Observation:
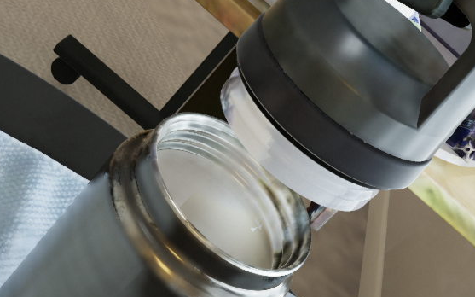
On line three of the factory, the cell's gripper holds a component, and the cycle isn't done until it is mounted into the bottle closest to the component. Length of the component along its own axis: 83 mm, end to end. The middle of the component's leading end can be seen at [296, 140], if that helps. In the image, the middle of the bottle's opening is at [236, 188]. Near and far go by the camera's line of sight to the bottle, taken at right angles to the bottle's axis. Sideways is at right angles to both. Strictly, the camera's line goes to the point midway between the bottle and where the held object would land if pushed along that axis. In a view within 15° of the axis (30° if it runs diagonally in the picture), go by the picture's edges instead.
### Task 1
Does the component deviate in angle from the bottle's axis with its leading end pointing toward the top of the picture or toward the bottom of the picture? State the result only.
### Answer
Down

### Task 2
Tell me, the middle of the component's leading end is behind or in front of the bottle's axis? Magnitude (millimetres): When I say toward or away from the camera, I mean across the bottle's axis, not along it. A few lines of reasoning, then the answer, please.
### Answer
Leading end at [296, 140], bottle at [236, 188]
Gap along the axis ≈ 24.3 mm
Pushed straight in, it lands at [255, 179]
Its miss has a component of 19.6 px away from the viewer
Scale that way ≈ 1.39 px/mm
Offset = 19.6 / 1.39 = 14.1 mm
Answer: Behind, 14.1 mm

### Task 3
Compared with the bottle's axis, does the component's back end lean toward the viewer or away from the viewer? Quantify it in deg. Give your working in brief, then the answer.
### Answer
Leading end at [296, 140]
50 mm back along its center line: [388, 38]
If it were straight, that would be at [395, 46]
The difference has a component of 2.0 px away from the viewer
At about 0.93 px/mm, that's 2.0 / 0.93 = 2.2 mm
Its back end leans asin(2.2 / 50) = 3° that way, so its leading end points toward the viewer
Answer: Away, 3 deg

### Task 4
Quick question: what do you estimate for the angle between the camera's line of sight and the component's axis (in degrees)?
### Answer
66 deg

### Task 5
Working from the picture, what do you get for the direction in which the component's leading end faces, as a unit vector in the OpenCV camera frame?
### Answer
[-0.54, 0.67, 0.52]

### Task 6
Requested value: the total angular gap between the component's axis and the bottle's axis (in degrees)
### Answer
5 deg
